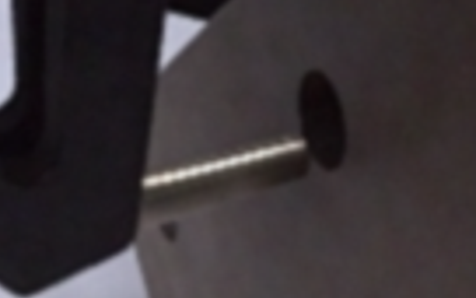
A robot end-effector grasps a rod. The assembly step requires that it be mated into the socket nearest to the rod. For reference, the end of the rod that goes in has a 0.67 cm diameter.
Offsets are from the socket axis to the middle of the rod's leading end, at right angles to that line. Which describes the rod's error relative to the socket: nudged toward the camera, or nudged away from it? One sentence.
It's nudged away from the camera.
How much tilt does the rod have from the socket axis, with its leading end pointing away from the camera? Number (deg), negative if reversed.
-1
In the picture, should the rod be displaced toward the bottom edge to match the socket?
No
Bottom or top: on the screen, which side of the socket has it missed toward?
bottom
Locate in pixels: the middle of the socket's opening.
(321, 121)
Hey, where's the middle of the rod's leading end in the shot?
(301, 154)
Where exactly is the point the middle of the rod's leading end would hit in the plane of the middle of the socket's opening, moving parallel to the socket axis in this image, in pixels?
(320, 148)
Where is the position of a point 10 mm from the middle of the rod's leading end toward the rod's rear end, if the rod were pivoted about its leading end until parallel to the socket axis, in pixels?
(217, 178)
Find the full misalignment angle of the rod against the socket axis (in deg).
1
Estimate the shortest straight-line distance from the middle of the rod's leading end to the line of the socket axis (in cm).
0.33
